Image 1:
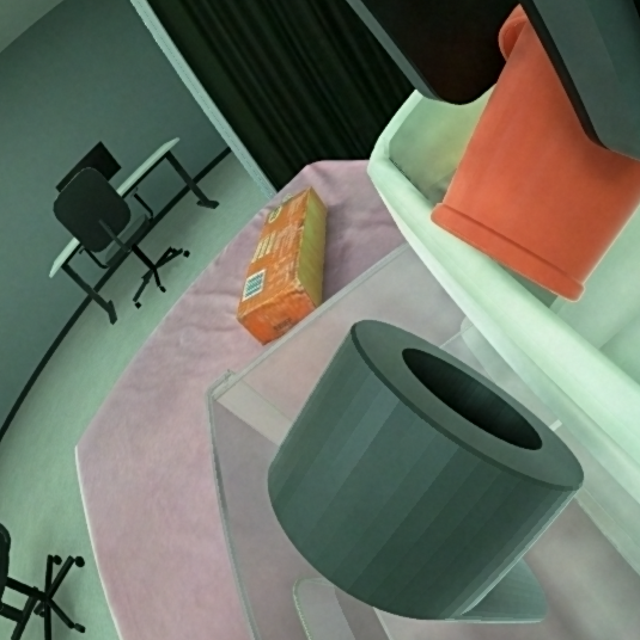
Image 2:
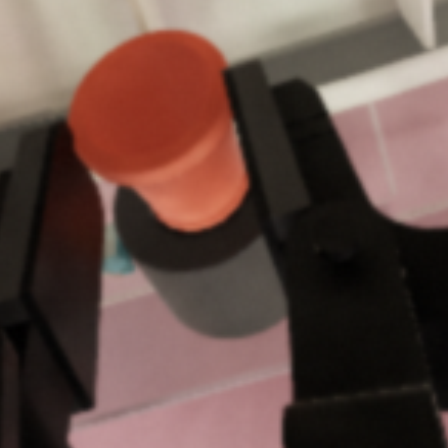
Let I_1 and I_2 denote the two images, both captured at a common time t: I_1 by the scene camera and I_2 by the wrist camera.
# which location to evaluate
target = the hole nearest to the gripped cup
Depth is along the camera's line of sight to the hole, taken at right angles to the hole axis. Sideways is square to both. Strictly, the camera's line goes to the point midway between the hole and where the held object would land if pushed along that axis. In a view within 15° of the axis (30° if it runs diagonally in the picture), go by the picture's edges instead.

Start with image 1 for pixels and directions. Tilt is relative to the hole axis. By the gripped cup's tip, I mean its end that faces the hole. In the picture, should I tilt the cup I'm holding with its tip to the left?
Yes
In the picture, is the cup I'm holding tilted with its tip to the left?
No
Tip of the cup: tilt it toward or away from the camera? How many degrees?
Toward, 5.6°
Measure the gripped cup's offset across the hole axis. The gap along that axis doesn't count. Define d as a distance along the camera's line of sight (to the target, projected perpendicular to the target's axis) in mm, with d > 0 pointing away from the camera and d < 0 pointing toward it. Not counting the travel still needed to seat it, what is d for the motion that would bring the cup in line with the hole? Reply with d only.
15
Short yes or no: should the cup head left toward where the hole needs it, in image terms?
No
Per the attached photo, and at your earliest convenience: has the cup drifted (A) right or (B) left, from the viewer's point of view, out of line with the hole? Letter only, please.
B
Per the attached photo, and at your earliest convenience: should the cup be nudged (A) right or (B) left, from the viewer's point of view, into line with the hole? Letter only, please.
A
